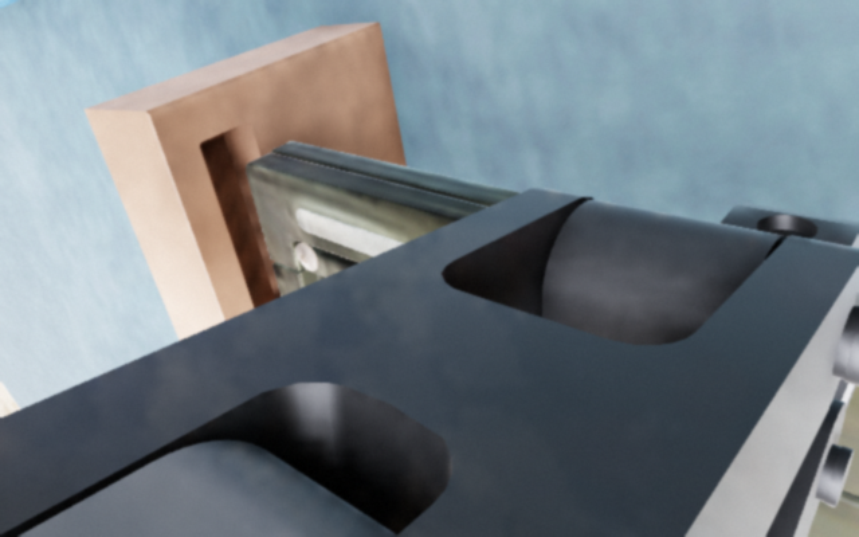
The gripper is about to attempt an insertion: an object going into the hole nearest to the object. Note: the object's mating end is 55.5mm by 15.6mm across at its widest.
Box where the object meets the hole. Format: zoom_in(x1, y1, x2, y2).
zoom_in(0, 40, 440, 480)
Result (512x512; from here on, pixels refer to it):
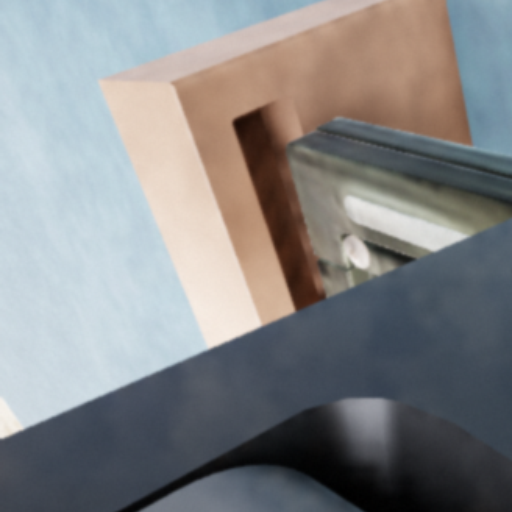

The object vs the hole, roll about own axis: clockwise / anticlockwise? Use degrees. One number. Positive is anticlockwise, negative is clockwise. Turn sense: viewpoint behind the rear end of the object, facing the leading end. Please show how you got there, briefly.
Across its leading end, its midline runs from x=310, y=128 to x=366, y=338
Matched to the hole, that would run from x=312, y=127 to x=364, y=339
So it's rolled about 1° anticlockwise
=> 1

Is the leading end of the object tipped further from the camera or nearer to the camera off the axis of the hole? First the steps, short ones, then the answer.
Leading end at x=340, y=241
10 mm back along its center line: x=369, y=252
If it were straight, that would be at x=372, y=247
The difference has a component of 2.2 px nearer to the camera
At about 3.08 px/mm, that's 2.2 / 3.08 = 0.7 mm
Its rear end leans asin(0.7 / 10) = 4° that way, so its leading end points further from the camera
=> Further

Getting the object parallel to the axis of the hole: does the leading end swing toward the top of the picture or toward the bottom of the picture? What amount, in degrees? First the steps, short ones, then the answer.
Leading end at x=340, y=241
10 mm back along its center line: x=369, y=252
If it were straight, that would be at x=372, y=247
The difference has a component of 5.4 px toward the bottom of the picture
At about 4.52 px/mm, that's 5.4 / 4.52 = 1.2 mm
Its rear end leans asin(1.2 / 10) = 7° that way, so its leading end points toward the top of the picture
=> Down, 7°

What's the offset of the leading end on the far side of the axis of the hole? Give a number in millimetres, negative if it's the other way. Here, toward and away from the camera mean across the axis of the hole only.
7.8

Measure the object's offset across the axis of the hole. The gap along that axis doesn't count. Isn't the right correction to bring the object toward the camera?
Yes

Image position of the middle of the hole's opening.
x=300, y=227

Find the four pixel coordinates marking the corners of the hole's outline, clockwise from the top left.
x=231, y=120, x=291, y=93, x=355, y=313, x=308, y=350

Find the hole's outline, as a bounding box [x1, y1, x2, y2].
[231, 93, 355, 350]

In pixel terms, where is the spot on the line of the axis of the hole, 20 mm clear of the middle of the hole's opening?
x=366, y=239

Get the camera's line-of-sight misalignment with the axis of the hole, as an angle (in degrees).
43°

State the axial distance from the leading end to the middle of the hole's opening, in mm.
5.3 mm

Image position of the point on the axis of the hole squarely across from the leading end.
x=316, y=230

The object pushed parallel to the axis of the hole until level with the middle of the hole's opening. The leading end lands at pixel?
x=324, y=238
